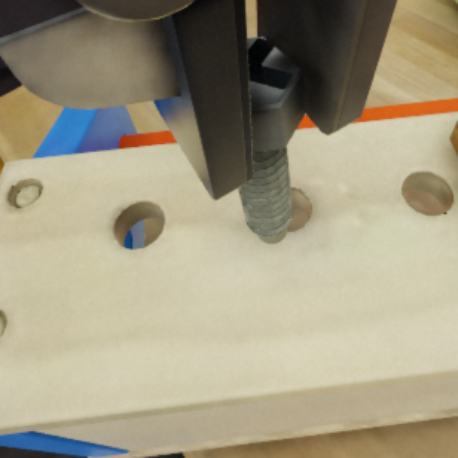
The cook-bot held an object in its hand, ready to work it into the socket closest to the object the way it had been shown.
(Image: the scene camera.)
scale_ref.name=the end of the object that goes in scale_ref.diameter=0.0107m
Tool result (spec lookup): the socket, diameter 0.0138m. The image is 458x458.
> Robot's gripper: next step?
Tilt the object's top 3° to the right and 4° nearer to the camera, pivoting on its leading end. Move the object 3.7 mm to the right and 11.8 mm further from the camera. Then slide it straight in.
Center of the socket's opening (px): (285, 207)
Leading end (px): (272, 231)
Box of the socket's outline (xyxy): [260, 185, 310, 231]
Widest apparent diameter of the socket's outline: 50 px
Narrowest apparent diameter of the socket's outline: 46 px
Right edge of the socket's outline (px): (310, 206)
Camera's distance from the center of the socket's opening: 12.3 cm
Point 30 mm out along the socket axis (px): (284, 143)
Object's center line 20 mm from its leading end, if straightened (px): (269, 188)
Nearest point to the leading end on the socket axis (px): (285, 187)
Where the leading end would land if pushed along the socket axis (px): (273, 249)
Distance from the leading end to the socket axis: 12.3 mm
